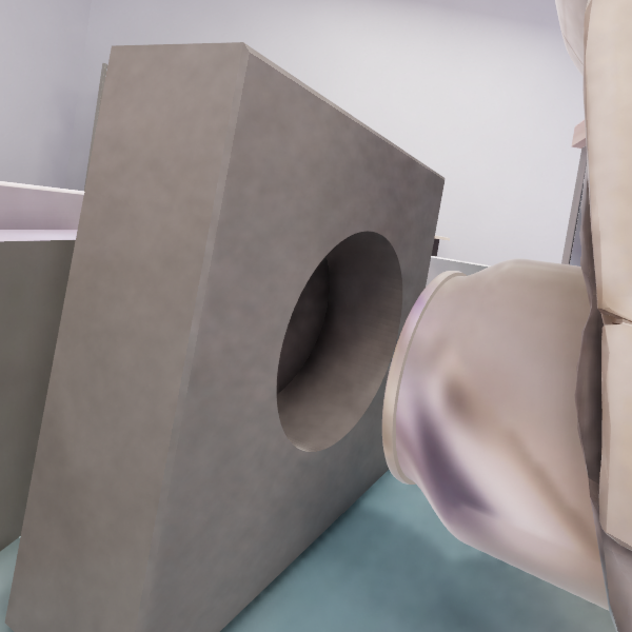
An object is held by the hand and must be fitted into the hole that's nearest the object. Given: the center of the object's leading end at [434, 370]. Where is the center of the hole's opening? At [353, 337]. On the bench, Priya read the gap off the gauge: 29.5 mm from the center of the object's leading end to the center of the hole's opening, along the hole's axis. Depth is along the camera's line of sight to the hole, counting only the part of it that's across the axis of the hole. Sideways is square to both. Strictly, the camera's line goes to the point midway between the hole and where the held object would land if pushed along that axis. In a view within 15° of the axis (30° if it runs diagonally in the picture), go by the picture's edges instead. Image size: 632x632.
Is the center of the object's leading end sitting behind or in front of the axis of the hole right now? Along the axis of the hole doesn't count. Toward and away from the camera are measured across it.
in front
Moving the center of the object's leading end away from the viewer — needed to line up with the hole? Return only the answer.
yes
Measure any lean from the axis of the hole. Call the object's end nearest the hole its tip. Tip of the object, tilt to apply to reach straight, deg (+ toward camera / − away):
4°
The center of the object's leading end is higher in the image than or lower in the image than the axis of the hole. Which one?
lower
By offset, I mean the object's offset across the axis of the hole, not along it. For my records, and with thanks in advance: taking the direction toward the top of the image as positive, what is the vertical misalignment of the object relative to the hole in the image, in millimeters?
-2.3 mm
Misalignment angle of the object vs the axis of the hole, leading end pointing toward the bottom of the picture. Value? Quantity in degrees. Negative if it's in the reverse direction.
1
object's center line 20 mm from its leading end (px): [507, 391]
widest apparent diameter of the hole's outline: 230 px
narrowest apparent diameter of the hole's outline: 108 px
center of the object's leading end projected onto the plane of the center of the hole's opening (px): [342, 342]
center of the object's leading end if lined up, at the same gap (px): [442, 363]
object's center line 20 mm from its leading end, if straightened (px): [508, 392]
